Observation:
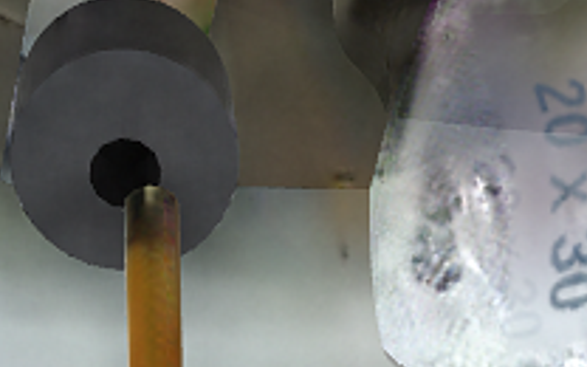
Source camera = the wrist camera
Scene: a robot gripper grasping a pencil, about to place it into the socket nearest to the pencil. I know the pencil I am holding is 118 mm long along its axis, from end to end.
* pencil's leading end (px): [151, 201]
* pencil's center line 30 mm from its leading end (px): [154, 328]
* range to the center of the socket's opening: 17.8 cm
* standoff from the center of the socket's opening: 9 mm
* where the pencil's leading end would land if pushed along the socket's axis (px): [150, 176]
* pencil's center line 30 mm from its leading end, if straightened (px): [154, 299]
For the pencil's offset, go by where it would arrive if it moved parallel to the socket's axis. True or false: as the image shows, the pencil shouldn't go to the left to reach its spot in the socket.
False
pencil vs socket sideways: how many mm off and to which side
5 mm, right
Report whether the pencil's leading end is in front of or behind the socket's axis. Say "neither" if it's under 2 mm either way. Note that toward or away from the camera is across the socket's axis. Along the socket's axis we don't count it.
neither
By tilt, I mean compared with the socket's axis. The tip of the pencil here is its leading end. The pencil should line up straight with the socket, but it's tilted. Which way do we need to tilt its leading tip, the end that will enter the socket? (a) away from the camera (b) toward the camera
a
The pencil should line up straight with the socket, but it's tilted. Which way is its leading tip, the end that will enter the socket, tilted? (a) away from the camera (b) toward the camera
b
